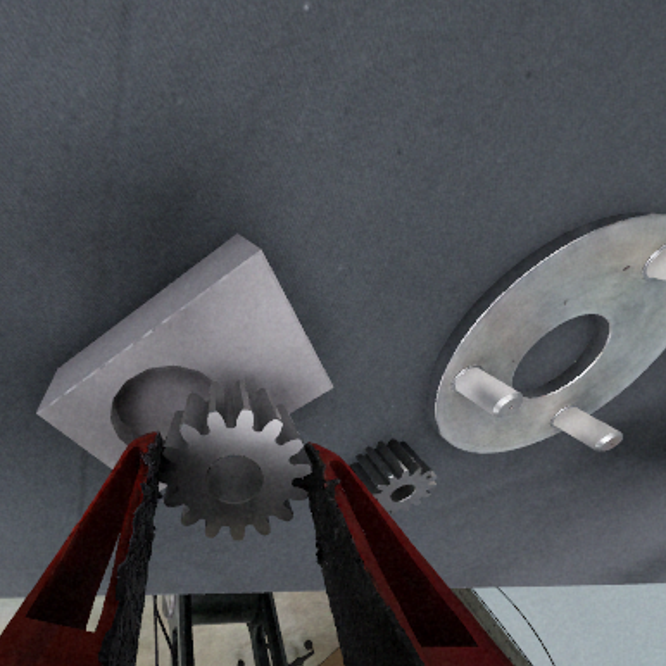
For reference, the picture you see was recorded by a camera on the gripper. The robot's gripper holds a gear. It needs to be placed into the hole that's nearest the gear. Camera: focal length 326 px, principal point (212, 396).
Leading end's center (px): (230, 437)
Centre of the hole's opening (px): (170, 416)
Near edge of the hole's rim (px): (157, 366)
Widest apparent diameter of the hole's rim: 116 px
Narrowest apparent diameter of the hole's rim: 91 px
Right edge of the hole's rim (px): (226, 405)
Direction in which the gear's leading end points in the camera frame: [0.02, -0.34, 0.94]
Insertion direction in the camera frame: [-0.15, -0.56, 0.82]
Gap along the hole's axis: 18 mm
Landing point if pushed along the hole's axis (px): (221, 407)
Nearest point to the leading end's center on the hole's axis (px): (172, 447)
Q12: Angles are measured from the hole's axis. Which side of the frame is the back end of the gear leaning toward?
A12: Left
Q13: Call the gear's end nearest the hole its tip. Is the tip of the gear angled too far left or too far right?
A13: Too far right
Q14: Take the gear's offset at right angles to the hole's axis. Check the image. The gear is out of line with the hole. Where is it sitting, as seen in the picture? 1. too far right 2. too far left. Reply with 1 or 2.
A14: 1
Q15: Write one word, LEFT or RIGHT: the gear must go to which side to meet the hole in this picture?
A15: LEFT
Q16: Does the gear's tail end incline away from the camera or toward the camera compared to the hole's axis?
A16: Toward
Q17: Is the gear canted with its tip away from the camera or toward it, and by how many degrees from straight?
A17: Tip away from the camera, 16°
